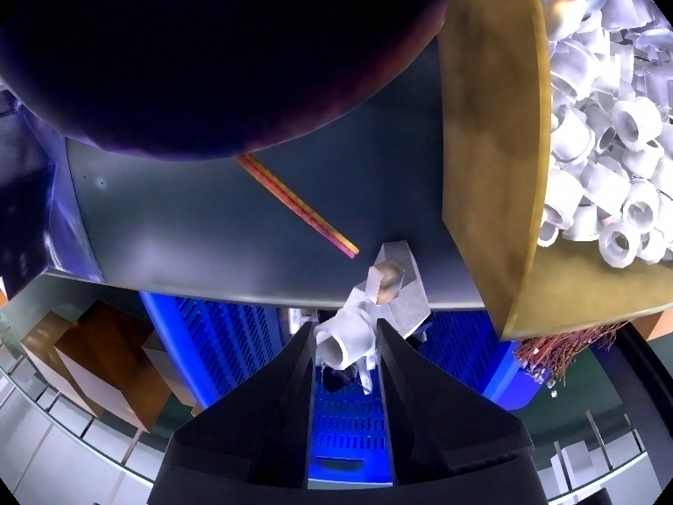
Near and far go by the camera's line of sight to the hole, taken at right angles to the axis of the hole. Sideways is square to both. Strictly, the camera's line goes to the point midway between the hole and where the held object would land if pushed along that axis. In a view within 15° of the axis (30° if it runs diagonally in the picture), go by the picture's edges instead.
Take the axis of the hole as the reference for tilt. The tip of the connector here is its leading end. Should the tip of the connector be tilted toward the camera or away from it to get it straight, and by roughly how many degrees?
Toward the camera, 5°
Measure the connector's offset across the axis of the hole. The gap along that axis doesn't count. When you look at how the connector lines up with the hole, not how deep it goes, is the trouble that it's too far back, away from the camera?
No
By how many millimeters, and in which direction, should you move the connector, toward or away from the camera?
12.9 mm away from the camera
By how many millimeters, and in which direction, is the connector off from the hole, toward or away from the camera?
12.9 mm toward the camera
